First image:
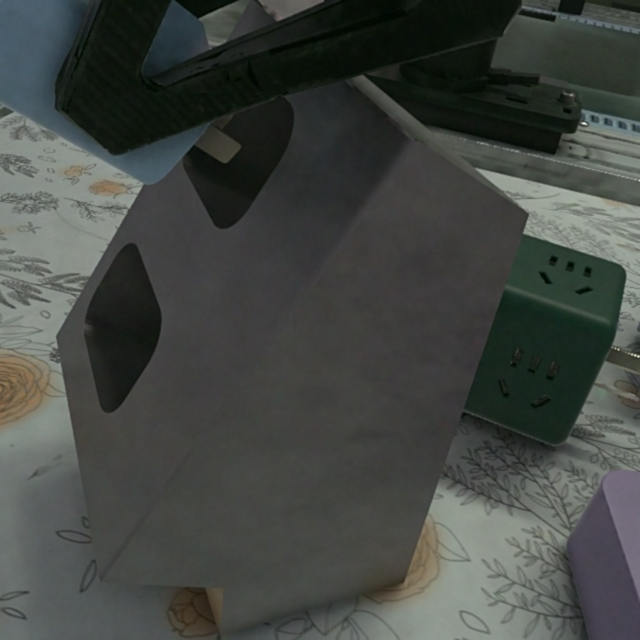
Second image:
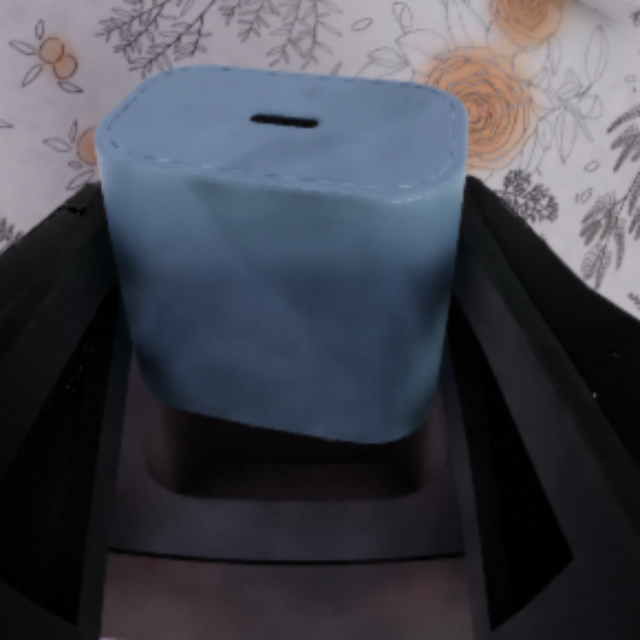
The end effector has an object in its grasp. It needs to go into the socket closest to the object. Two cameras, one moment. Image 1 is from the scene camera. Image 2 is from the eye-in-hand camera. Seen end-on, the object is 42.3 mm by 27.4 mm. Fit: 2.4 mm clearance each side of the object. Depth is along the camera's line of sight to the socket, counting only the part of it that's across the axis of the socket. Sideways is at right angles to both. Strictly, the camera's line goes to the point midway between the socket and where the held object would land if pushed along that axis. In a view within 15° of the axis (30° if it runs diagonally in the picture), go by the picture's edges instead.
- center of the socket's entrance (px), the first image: (232, 139)
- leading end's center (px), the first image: (229, 138)
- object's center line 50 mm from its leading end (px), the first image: (28, 3)
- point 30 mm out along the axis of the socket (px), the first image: (115, 77)
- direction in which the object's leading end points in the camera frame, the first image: [0.68, 0.35, 0.64]
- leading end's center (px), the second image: (293, 422)
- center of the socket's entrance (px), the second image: (293, 425)
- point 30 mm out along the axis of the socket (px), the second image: (287, 284)
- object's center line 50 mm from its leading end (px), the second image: (285, 172)
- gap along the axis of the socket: 1 mm
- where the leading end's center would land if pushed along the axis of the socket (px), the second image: (293, 425)
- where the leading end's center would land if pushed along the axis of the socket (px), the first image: (232, 139)

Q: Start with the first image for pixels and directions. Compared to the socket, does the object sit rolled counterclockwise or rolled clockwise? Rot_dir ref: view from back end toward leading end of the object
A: clockwise

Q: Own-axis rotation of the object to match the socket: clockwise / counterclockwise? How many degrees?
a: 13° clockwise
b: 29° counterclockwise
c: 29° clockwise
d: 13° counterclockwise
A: d

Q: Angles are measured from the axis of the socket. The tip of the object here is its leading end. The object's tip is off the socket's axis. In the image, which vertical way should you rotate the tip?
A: Up

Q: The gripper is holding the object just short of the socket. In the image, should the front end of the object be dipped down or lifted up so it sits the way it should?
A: up

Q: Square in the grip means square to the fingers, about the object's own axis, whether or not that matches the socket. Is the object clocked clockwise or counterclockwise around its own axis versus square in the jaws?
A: clockwise
